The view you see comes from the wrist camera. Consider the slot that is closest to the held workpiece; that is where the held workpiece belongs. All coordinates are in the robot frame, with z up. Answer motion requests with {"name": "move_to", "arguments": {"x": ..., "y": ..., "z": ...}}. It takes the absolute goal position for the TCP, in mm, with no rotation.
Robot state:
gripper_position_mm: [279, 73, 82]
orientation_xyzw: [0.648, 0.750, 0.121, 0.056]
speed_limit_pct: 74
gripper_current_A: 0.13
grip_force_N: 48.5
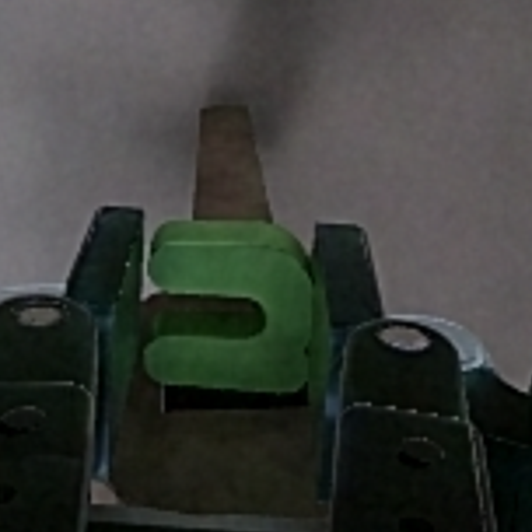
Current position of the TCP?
[279, 73, 82]
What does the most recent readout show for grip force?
48.5 N
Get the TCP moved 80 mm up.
{"name": "move_to", "arguments": {"x": 279, "y": 73, "z": 162}}
